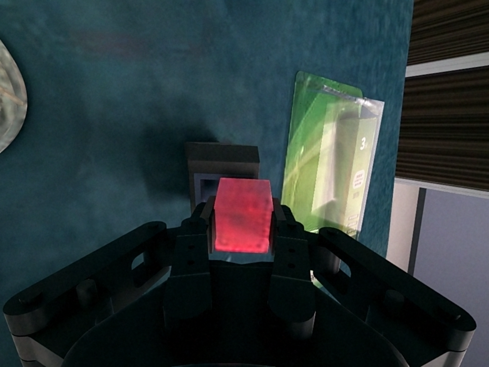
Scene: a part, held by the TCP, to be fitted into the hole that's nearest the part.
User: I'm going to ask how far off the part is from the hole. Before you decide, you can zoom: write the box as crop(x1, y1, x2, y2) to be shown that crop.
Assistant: crop(150, 140, 320, 310)
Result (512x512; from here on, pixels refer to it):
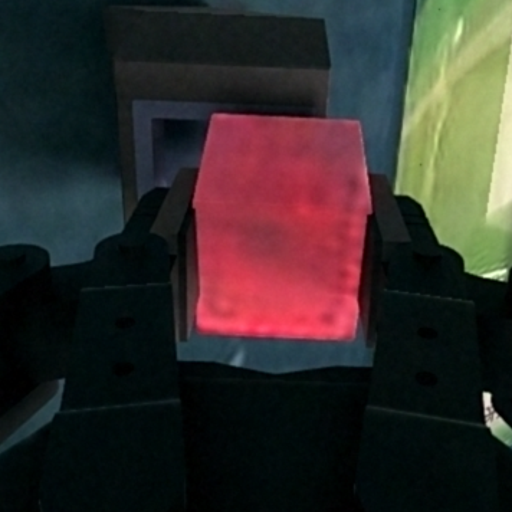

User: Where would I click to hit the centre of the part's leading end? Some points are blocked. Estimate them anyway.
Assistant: (282,179)

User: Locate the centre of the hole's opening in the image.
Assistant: (223,187)

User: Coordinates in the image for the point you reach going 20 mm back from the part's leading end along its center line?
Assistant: (280,232)

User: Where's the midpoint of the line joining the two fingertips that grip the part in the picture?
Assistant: (281,220)

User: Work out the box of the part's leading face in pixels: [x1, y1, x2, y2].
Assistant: [211, 112, 359, 239]

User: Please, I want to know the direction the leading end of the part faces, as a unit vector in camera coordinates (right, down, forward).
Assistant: [0.02, -0.52, 0.85]

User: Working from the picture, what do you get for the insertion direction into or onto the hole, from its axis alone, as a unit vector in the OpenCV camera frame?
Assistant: [0.01, -0.44, 0.90]

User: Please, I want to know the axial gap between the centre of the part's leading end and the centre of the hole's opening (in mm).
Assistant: 5.3

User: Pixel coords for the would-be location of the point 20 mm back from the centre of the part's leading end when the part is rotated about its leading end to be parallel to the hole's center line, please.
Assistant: (281,225)

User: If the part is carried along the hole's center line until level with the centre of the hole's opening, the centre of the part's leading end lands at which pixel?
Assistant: (283,169)

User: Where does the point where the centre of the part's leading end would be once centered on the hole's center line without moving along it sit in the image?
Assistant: (221,197)

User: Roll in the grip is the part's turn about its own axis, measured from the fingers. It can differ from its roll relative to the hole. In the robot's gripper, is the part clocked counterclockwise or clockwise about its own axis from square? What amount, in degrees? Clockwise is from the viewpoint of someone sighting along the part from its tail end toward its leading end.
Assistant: 1° clockwise

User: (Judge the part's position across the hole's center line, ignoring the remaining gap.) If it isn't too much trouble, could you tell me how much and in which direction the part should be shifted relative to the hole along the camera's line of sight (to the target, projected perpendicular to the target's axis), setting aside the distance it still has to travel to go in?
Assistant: 6.9 mm away from the camera

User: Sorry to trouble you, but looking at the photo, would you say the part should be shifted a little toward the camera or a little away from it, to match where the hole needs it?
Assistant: away

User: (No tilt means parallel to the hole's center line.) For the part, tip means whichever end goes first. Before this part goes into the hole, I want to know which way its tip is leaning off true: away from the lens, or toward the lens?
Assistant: Toward the lens

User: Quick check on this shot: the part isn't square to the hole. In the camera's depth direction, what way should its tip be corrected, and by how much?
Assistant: Away from the camera, 6°

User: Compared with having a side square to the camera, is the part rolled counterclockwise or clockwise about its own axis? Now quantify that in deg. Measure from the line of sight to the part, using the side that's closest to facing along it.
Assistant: 1° clockwise
